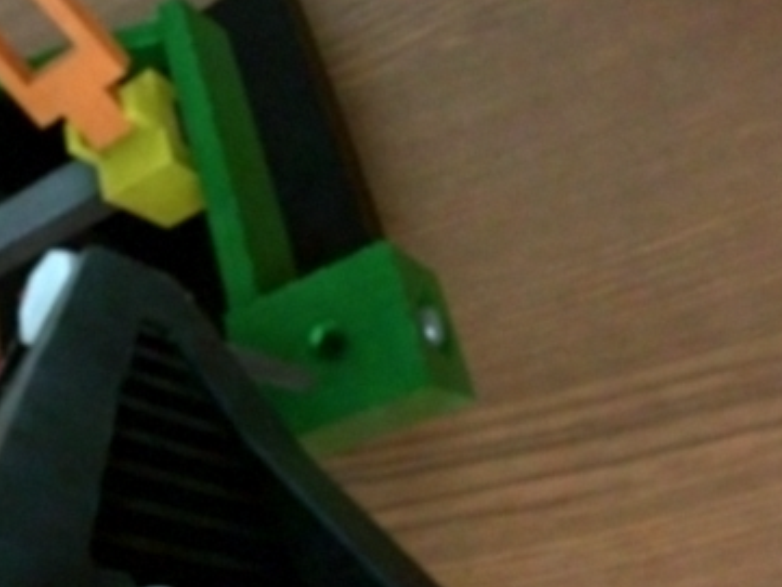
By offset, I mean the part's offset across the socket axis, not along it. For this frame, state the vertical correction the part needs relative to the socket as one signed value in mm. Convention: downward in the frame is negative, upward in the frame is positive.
+7 mm
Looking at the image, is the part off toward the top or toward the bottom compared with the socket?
It's off toward the bottom of the image.
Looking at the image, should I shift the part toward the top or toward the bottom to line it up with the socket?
Shift it toward the top of the image.
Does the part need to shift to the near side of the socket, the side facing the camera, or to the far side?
far
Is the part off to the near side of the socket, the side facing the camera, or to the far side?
near
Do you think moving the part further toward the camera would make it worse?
Yes
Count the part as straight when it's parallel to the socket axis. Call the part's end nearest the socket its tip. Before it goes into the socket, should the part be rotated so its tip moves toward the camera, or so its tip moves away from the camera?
It should be rotated so its tip moves away from the camera.
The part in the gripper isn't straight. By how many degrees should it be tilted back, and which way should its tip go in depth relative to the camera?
20°, tip away from the camera
